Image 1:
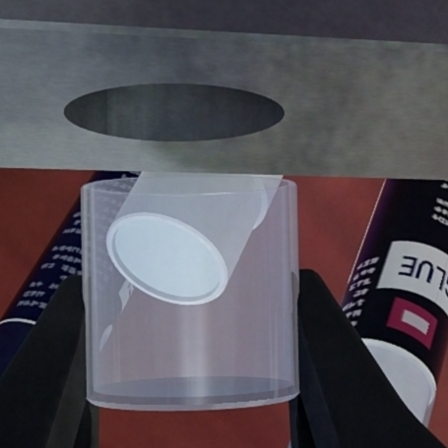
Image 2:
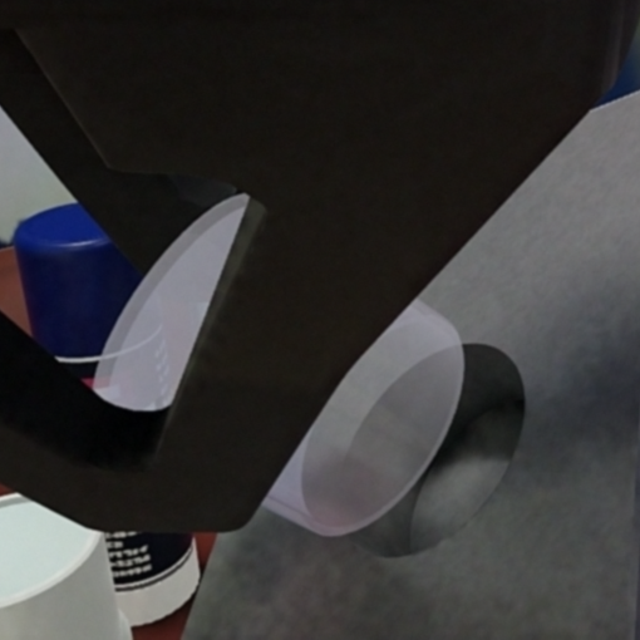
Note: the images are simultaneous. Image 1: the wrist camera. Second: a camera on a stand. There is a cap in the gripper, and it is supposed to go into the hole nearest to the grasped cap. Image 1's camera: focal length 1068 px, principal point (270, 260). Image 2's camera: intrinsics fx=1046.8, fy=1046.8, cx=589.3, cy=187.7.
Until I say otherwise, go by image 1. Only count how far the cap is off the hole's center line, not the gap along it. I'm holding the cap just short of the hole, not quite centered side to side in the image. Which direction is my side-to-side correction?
Leftward.
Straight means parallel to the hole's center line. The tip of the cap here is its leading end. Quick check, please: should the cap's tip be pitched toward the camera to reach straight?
No
